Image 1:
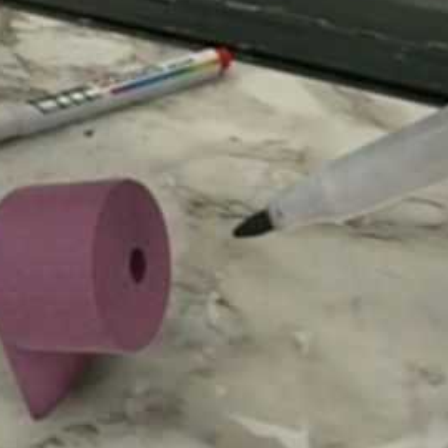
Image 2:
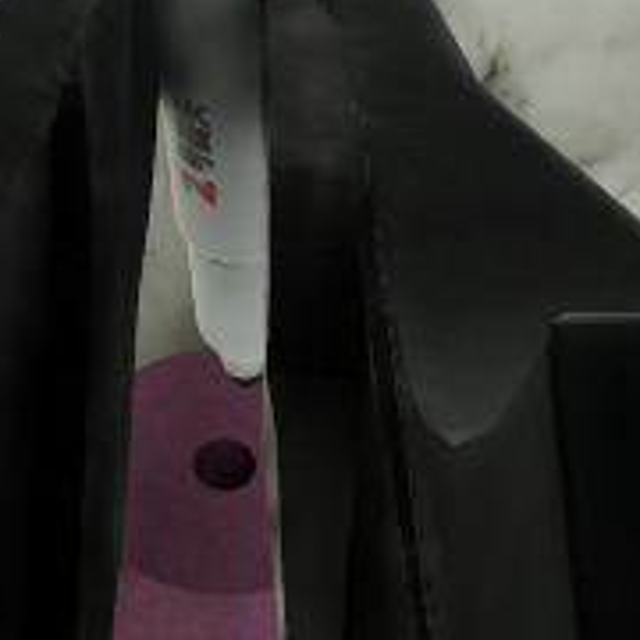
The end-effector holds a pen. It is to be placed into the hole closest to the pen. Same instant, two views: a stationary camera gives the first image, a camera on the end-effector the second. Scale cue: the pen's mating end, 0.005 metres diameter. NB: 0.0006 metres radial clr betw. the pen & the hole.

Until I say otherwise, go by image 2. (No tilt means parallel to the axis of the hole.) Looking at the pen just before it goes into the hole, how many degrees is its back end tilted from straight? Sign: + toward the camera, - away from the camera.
+20.4°
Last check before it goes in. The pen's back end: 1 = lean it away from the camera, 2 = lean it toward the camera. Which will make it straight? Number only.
1
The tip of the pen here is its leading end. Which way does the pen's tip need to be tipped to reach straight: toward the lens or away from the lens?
Toward the lens, by 20.4°.
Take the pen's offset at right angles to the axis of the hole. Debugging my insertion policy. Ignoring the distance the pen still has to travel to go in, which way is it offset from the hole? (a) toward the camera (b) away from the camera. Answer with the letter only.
a
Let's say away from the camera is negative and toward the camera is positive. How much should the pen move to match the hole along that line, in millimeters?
-6 mm
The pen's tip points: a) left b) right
b
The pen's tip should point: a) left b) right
a
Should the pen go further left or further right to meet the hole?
left
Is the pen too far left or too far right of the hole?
right
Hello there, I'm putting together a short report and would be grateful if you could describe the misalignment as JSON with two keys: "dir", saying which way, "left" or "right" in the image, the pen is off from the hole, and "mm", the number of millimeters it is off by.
{"dir": "right", "mm": 1}
